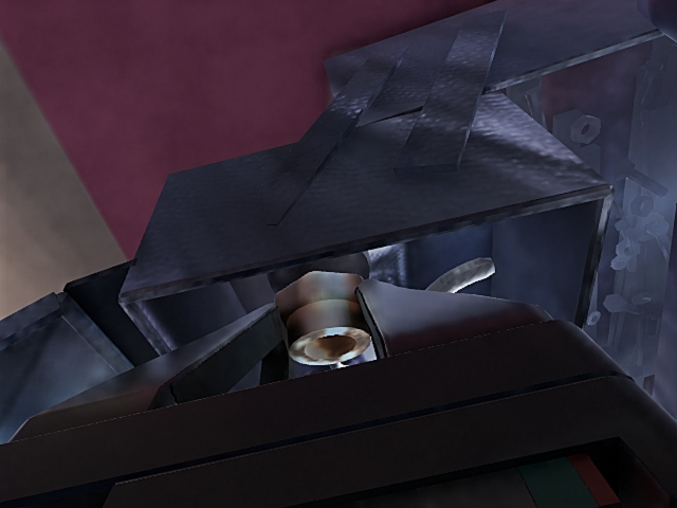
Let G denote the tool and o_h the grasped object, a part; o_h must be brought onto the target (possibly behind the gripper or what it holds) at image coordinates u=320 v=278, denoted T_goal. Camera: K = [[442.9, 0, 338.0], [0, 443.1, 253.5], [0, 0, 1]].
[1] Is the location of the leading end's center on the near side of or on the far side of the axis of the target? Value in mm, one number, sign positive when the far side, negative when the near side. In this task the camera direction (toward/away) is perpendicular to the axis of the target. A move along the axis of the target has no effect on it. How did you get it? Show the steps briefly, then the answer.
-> Leading end at (322, 296), target at (320, 278)
Gap along the axis ≈ 7.1 mm
Pushed straight on, it lands at (320, 279)
Its miss has a component of 1.0 px to the far side
Scale that way ≈ 2.52 px/mm
Offset = 1.0 / 2.52 = 0.4 mm
Final answer: 0.4
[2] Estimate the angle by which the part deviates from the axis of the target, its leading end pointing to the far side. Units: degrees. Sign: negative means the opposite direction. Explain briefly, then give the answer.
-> Leading end at (322, 296)
10 mm back along its center line: (327, 327)
If it were straight, that would be at (325, 321)
The difference has a component of 6.5 px to the far side
At about 2.54 px/mm, that's 6.5 / 2.54 = 2.6 mm
Its back end leans asin(2.6 / 10) = 15° that way, so its leading end points to the near side
Final answer: -15
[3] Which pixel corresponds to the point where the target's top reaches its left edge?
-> (269, 284)
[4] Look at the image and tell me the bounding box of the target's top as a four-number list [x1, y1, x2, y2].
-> [270, 238, 370, 314]
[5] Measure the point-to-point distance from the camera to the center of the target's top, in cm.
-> 13.2 cm
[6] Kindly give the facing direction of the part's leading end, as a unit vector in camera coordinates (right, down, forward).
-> [-0.16, -0.79, 0.59]
